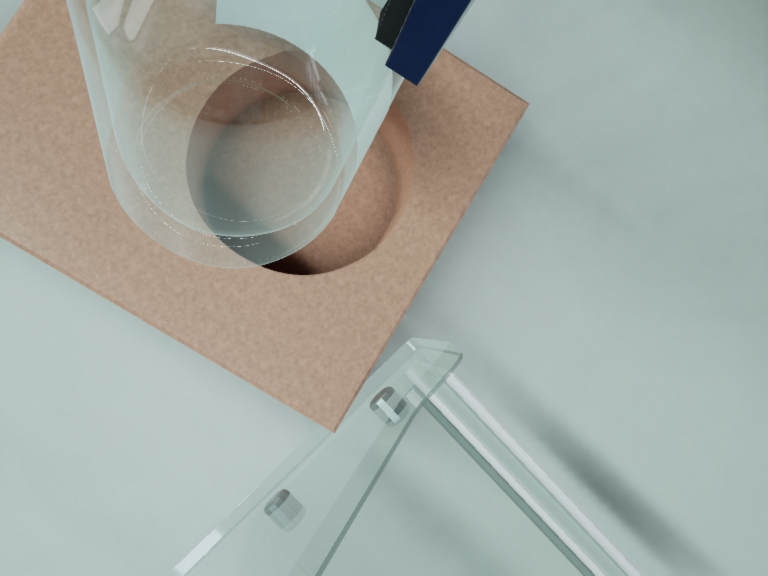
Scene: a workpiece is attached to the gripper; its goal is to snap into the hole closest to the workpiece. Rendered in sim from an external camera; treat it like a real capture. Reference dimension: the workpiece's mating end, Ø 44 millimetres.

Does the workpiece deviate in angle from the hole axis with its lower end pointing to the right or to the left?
left
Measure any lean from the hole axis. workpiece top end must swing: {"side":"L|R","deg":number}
{"side":"L","deg":8}
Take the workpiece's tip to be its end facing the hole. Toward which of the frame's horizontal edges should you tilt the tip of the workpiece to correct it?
Toward the top edge
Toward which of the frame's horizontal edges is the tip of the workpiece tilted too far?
Toward the bottom edge
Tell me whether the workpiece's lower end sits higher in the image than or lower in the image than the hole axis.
lower
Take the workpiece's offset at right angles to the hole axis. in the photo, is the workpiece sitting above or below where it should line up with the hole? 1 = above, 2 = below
2
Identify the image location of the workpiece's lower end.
[230, 161]
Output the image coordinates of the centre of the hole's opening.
[302, 162]
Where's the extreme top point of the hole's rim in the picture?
[302, 50]
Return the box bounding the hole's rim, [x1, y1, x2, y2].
[186, 50, 414, 274]
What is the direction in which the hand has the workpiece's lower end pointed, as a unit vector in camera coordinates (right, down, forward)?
[-0.25, 0.26, 0.93]
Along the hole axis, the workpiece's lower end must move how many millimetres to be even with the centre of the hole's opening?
Unclear from nearly end-on: about 0 to 14 mm. A look from the side would help.
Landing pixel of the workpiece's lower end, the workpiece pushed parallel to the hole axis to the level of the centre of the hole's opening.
[233, 167]
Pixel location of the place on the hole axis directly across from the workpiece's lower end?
[302, 156]
